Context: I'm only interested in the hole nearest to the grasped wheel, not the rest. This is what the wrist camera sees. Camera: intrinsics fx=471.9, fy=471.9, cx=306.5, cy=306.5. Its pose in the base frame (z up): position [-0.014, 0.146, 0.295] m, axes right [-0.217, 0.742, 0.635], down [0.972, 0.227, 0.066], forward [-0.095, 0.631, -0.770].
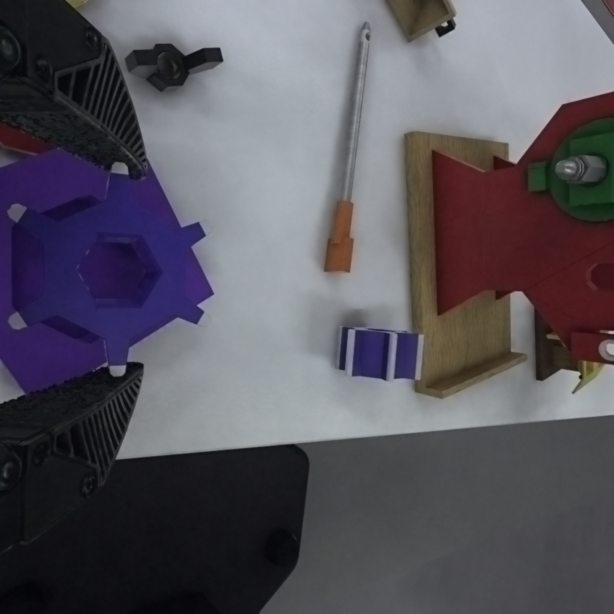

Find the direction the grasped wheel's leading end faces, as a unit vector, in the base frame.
[-0.06, 0.24, -0.97]

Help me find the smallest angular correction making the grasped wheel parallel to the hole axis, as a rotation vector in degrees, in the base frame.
[-14, -4, 0]

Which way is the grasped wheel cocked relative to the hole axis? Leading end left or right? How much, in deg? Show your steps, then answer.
Leading end at (112, 270)
30 mm back along its center line: (117, 270)
If it were straight, that would be at (139, 271)
The difference has a component of 21.3 px left
At about 2.88 px/mm, that's 21.3 / 2.88 = 7.4 mm
Its rear end leans asin(7.4 / 30) = 14° that way, so its leading end points right
Final answer: Right, 14 degrees
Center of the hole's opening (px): (88, 269)
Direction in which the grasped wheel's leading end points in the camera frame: [-0.42, -0.07, 0.90]
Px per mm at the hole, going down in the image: 2.0
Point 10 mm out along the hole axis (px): (94, 270)
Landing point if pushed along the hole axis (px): (76, 269)
